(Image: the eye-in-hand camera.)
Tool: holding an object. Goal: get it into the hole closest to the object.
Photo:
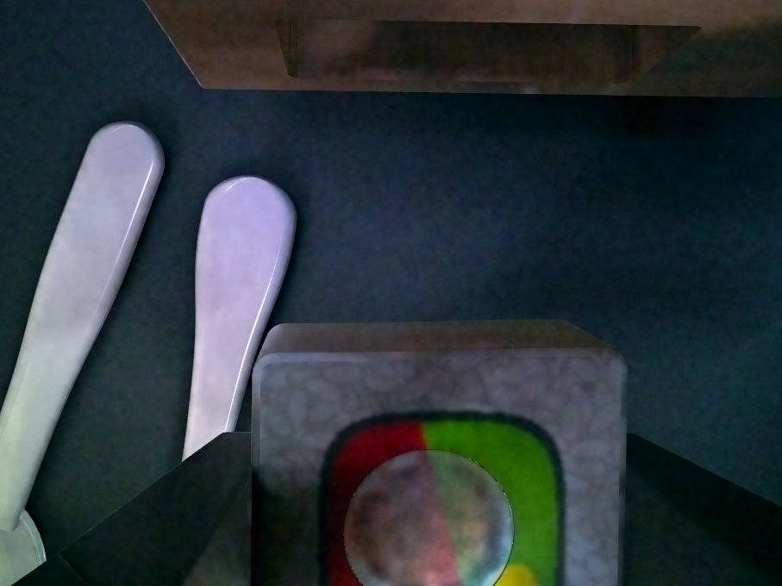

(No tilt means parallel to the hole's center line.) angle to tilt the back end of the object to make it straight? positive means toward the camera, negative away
+7°

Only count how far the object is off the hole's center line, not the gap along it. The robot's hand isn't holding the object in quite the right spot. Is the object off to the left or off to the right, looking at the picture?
It's off to the left.

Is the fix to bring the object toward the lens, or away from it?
Toward the lens, 7.6 mm.

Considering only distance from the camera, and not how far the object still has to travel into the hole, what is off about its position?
It is too far from the camera

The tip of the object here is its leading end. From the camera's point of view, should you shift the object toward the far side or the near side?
The near side
